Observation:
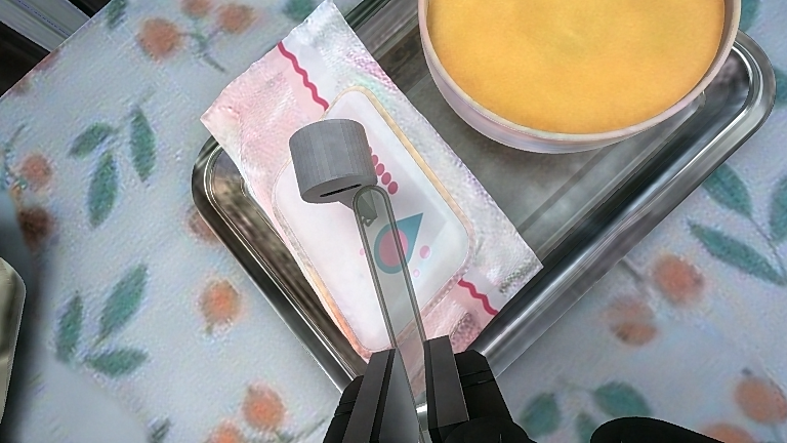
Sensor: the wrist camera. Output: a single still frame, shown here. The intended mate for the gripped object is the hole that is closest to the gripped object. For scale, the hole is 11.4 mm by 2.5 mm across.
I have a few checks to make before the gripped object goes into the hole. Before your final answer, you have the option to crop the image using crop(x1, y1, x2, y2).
crop(260, 120, 470, 330)
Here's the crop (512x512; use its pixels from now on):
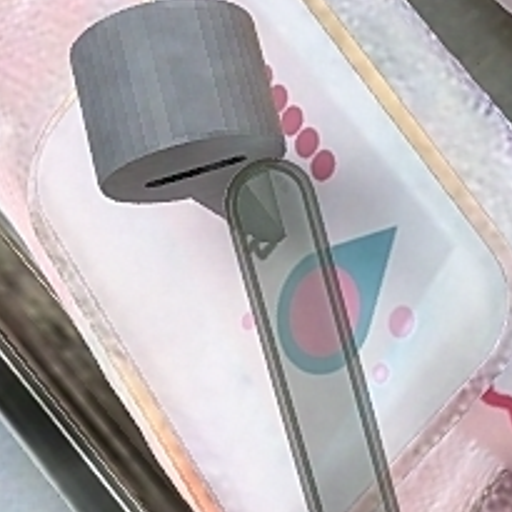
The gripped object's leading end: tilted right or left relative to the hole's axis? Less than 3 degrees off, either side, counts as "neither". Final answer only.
neither
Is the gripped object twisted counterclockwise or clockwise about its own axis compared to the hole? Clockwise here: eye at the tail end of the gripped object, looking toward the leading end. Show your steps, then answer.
Across its leading end, its midline runs from [227, 170] to [289, 149]
Matched to the hole, that would run from [223, 170] to [292, 150]
So it's rolled about 19° counterclockwise
=> counterclockwise
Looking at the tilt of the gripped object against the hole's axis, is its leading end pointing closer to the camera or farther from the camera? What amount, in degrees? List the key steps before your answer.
If it were straight, the gripped object would be seen about 73° from end-on
It's seen about 84° from end-on
Its tail end leans 84 - 73 = 11° farther from the camera, so its leading end points closer to the camera
=> 11 degrees closer
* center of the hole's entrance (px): [195, 172]
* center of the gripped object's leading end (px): [257, 160]
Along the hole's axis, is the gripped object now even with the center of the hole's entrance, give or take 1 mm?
yes
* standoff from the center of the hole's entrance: 0.5 mm
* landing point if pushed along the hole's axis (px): [256, 155]
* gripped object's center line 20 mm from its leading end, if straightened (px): [304, 340]
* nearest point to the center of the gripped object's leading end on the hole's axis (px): [196, 176]
